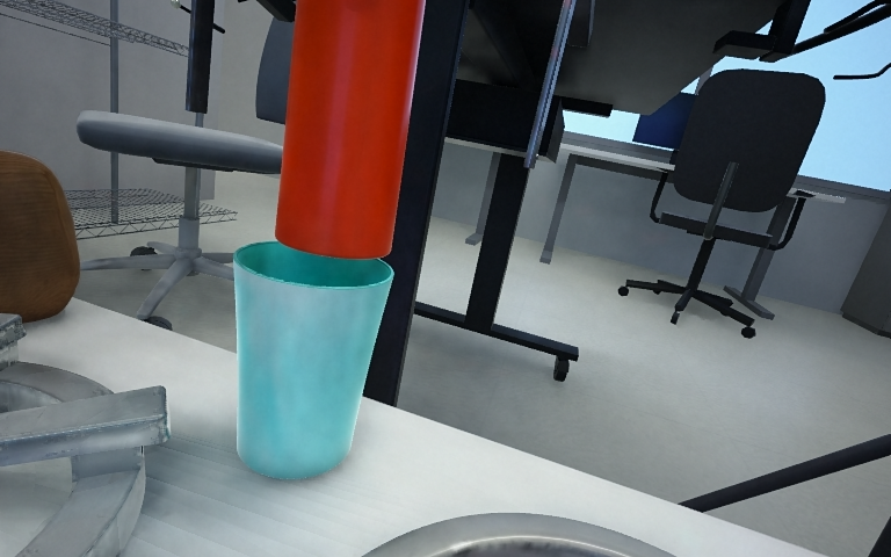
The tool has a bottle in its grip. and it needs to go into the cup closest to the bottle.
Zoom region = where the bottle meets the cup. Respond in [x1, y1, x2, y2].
[110, 0, 570, 460]
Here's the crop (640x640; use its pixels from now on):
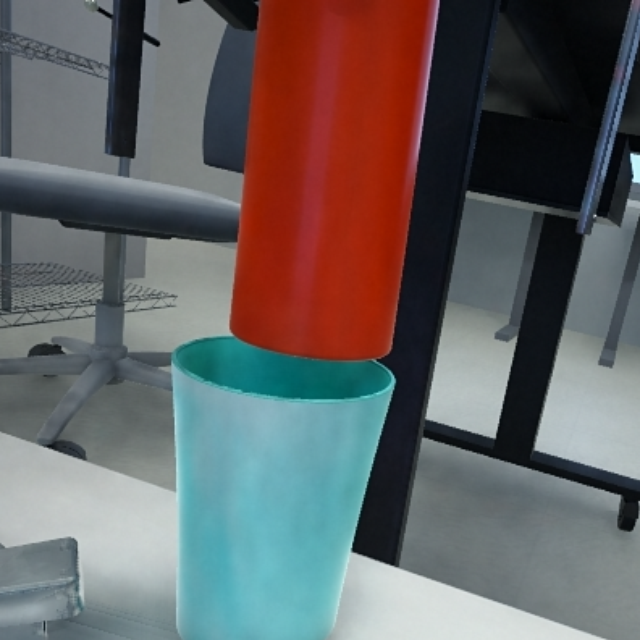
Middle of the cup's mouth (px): (289, 364)
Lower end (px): (312, 341)
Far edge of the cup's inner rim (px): (293, 339)
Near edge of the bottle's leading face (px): (311, 360)
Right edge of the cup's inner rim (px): (390, 376)
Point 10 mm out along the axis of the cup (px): (294, 321)
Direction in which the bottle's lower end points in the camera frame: [-0.18, 0.95, 0.24]
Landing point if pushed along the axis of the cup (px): (309, 366)
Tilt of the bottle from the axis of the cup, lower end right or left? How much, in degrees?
0°
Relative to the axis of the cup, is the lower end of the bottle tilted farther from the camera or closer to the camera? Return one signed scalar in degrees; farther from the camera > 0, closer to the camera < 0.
-2
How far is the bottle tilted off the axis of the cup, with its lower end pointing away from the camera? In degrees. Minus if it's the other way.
-2
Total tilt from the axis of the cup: 2°
